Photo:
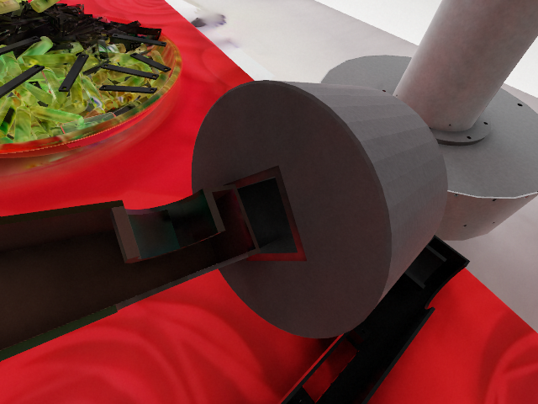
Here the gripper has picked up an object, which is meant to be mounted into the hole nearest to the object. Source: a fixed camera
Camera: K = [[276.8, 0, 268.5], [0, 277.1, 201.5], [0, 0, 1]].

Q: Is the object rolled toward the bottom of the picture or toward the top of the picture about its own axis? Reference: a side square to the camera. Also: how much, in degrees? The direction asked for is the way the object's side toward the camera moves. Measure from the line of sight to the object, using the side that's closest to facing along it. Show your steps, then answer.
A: Across its leading end, its midline runs from [216, 197] to [238, 259]
Square to the camera, that would run from [218, 195] to [236, 260]
So it's rolled about 7° toward the top of the picture
Answer: 7 deg up

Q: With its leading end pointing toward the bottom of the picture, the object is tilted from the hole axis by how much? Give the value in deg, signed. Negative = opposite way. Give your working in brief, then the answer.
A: Leading end at [227, 228]
50 mm back along its center line: [54, 277]
If it were straight, that would be at [57, 296]
The difference has a component of 18.2 px toward the top of the picture
At about 4.4 px/mm, that's 18.2 / 4.4 = 4.1 mm
Its rear end leans asin(4.1 / 50) = 5° that way, so its leading end points toward the bottom of the picture
Answer: 5

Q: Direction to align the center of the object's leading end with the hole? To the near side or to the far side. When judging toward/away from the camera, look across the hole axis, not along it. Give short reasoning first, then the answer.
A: Leading end at [227, 228], hole at [260, 219]
Gap along the axis ≈ 7.1 mm
Pushed straight in, it lands at [242, 222]
Its miss has a component of 18.1 px to the far side
Scale that way ≈ 1.72 px/mm
Offset = 18.1 / 1.72 = 10.5 mm
Answer: Near side

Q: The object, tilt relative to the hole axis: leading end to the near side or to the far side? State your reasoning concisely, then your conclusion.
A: If it were straight, the object would be seen about 57° from end-on
It's seen about 52° from end-on
Its rear end leans 57 - 52 = 5° to the near side, so its leading end points to the far side
Answer: Far side

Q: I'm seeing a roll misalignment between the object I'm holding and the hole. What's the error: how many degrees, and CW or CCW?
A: 11° CCW

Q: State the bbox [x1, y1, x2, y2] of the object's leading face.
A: [199, 184, 260, 266]

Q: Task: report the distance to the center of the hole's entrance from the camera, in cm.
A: 9.6 cm

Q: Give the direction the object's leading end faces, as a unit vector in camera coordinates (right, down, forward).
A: [0.66, -0.15, 0.74]
